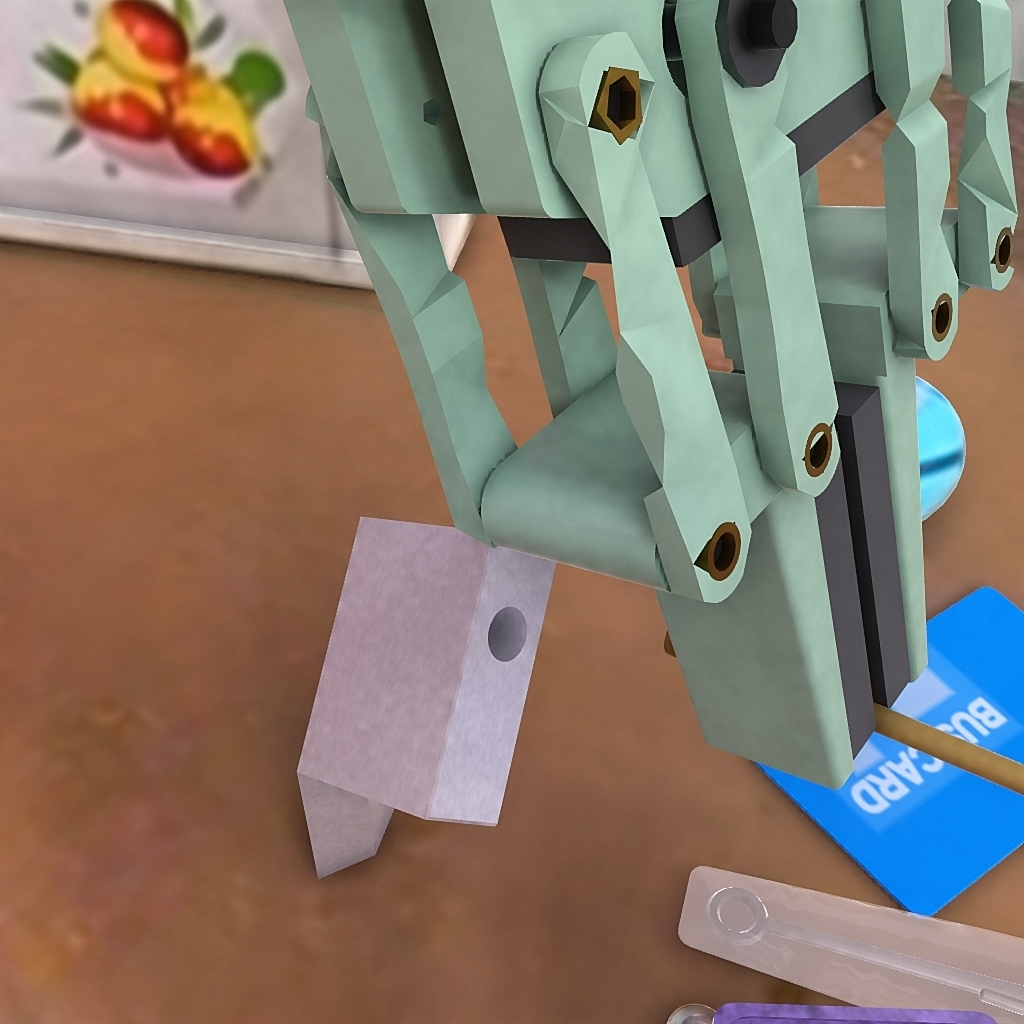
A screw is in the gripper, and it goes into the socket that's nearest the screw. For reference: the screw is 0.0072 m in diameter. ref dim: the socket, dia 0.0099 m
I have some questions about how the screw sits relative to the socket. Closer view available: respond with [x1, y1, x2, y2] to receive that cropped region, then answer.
[410, 460, 750, 800]
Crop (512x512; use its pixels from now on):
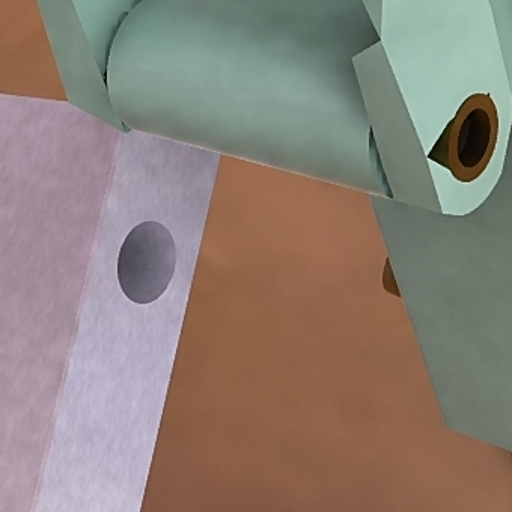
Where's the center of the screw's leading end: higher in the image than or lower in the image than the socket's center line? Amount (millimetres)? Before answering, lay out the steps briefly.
Leading end at [401, 261], socket at [147, 262]
Gap along the axis ≈ 35.1 mm
Pushed straight in, it lands at [161, 219]
Its miss has a component of 44.7 px up in the image
Scale that way ≈ 8.48 px/mm
Offset = 44.7 / 8.48 = 5.3 mm
=> Higher, 5.3 mm
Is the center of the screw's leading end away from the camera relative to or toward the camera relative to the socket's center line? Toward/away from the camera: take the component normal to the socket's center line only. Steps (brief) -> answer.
Leading end at [401, 261], socket at [147, 262]
Gap along the axis ≈ 35.1 mm
Pushed straight in, it lands at [161, 219]
Its miss has a component of 6.6 px away from the camera
Scale that way ≈ 5.79 px/mm
Offset = 6.6 / 5.79 = 1.1 mm
=> Away
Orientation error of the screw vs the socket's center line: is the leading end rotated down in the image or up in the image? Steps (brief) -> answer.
Leading end at [401, 261]
10 mm back along its center line: [484, 296]
If it were straight, that would be at [481, 274]
The difference has a component of 20.1 px down in the image
At about 9.85 px/mm, that's 20.1 / 9.85 = 2.0 mm
Its rear end leans asin(2.0 / 10) = 12° that way, so its leading end points up in the image
=> Up
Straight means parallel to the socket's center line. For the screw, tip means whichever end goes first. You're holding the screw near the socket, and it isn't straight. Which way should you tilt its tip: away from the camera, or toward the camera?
away
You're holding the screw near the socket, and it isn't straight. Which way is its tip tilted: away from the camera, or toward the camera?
toward
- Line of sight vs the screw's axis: 65°
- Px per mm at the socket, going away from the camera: 5.8
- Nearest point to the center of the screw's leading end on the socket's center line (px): [386, 309]
